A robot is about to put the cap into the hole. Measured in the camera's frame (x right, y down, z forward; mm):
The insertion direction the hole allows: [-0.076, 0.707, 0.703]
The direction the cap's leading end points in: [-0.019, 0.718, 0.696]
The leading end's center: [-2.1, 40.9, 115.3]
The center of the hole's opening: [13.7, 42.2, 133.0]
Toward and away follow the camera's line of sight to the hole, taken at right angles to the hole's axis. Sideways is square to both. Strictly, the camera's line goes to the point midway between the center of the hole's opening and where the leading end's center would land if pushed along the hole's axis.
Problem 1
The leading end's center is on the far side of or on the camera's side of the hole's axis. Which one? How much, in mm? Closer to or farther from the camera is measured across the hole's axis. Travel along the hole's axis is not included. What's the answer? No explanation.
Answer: Camera's side, 15.3 mm

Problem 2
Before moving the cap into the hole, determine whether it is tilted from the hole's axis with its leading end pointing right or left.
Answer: Right

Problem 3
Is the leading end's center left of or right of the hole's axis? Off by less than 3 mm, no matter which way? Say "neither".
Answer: Left
